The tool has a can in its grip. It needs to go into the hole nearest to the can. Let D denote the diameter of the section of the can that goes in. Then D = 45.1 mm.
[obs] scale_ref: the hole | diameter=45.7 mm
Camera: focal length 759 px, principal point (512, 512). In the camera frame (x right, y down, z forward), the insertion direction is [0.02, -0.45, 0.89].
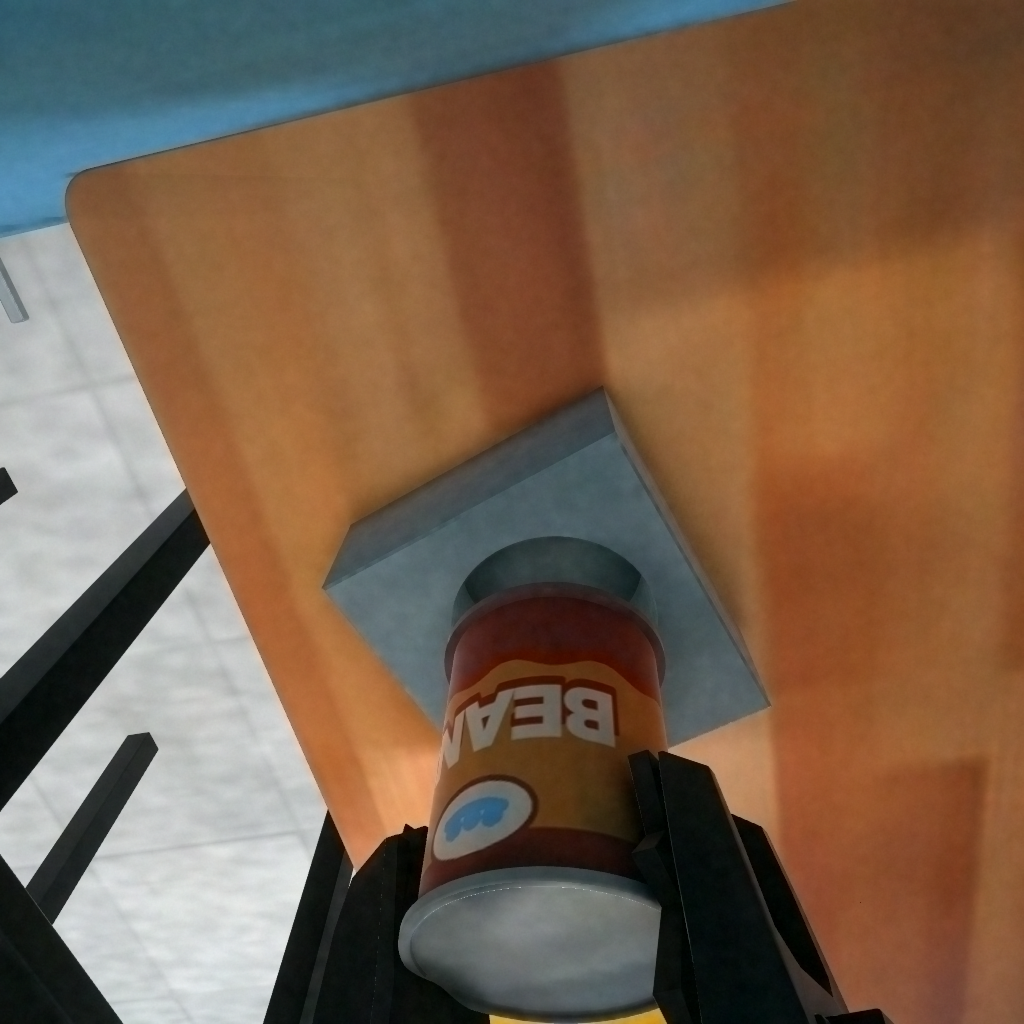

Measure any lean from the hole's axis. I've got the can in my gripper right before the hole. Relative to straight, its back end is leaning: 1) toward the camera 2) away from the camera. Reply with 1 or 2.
2
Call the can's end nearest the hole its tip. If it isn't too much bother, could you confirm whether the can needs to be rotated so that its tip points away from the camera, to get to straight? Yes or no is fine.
Yes
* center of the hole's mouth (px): (554, 626)
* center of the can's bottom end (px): (554, 663)
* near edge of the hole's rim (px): (550, 536)
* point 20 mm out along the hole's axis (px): (556, 685)
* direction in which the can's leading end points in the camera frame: [0.05, -0.59, 0.80]
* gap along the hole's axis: 12.9 mm
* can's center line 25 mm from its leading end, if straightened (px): (557, 751)
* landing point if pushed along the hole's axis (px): (552, 627)
